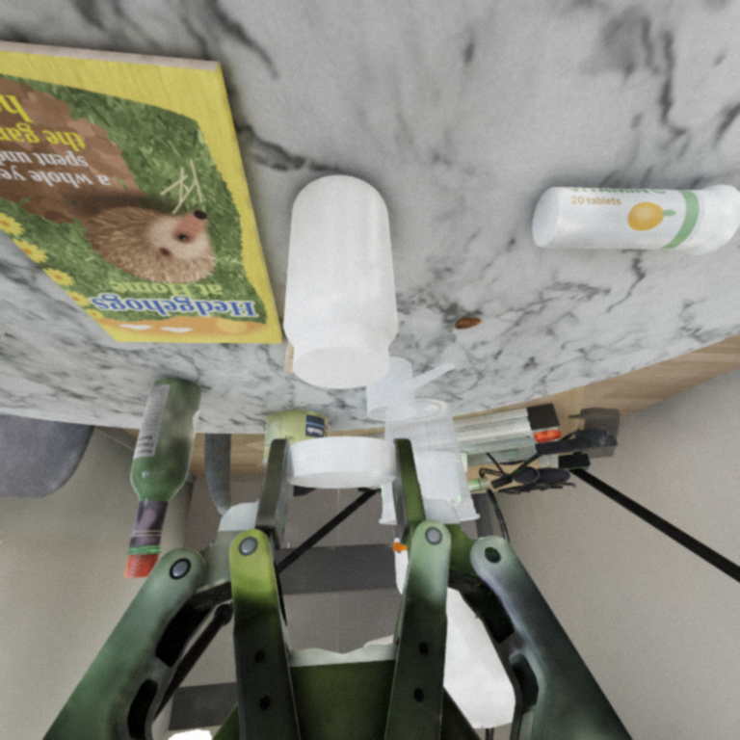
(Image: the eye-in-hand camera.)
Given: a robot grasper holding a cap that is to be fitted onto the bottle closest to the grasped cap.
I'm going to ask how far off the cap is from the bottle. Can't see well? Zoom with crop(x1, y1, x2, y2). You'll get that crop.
crop(250, 310, 470, 530)
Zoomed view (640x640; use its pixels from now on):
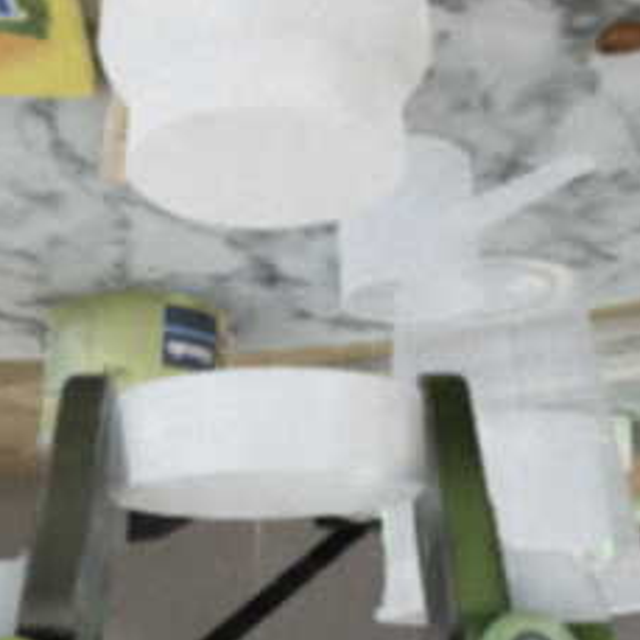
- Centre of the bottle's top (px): (267, 174)
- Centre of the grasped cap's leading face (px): (270, 407)
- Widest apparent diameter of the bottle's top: 281 px
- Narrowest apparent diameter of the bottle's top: 125 px
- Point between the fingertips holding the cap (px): (270, 397)
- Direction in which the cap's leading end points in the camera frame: [-0.03, -0.91, 0.42]
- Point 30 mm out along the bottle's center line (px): (269, 373)
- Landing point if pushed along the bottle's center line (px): (269, 219)
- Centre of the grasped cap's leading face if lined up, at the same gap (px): (269, 377)
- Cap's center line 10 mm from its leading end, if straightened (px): (271, 476)

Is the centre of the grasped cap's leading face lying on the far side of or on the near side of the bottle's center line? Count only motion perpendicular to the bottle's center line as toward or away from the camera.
Far side

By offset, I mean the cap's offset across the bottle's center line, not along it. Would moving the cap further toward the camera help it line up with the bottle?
Yes

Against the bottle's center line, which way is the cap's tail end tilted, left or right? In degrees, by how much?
0 degrees

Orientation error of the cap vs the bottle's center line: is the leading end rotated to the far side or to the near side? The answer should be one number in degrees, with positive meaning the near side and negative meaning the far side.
1
